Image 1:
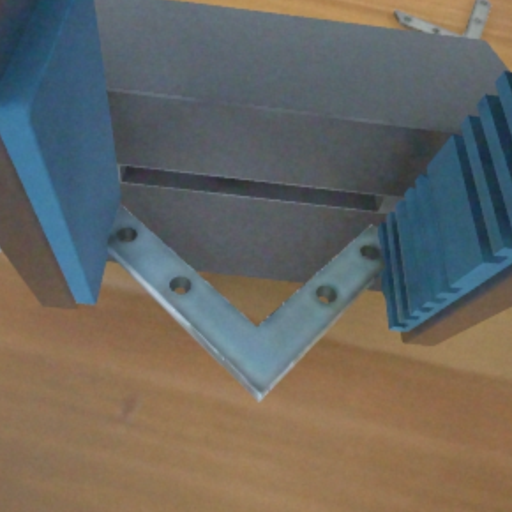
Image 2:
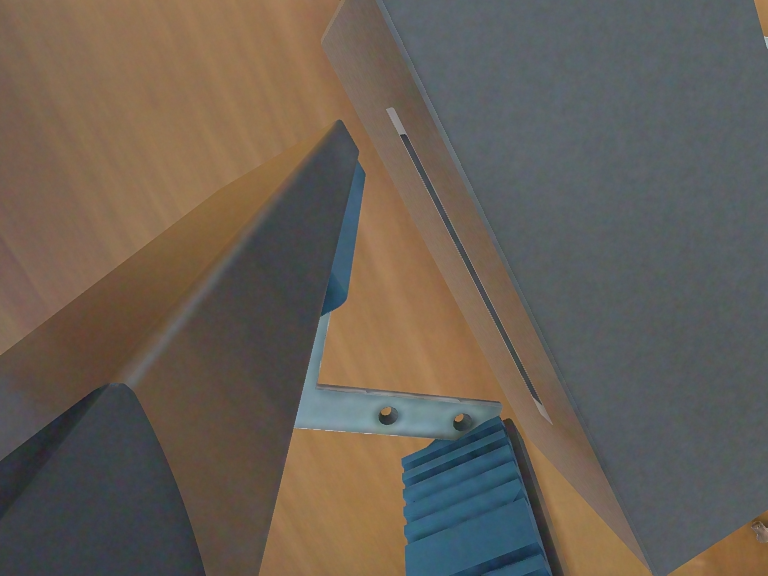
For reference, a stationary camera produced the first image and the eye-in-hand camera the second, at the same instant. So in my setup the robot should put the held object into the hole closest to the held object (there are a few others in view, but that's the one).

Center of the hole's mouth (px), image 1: (252, 189)
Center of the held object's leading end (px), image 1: (249, 216)
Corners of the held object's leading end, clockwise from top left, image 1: (113, 201), (377, 223), (374, 230), (114, 209)
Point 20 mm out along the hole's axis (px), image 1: (248, 265)
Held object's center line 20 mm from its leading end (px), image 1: (254, 305)
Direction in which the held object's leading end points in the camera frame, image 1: [-0.03, -0.68, 0.73]
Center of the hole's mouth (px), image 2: (476, 279)
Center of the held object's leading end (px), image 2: (434, 302)
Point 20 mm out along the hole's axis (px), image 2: (373, 340)
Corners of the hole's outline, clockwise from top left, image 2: (399, 134), (406, 133), (543, 407), (532, 396)
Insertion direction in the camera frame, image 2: [0.86, -0.51, 0.06]
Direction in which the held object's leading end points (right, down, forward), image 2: [0.82, -0.57, 0.03]
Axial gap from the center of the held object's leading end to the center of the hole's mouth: 8 mm
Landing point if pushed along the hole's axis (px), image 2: (475, 278)
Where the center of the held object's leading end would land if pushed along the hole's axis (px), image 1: (250, 189)

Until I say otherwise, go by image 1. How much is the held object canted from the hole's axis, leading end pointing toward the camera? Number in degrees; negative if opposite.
+1

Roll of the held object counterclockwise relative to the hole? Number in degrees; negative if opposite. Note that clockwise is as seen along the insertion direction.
-2

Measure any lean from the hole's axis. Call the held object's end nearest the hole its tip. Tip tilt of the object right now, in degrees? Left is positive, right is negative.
+5°

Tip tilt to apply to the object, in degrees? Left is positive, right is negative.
-5°

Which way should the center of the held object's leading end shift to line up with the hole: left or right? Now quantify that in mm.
0 mm
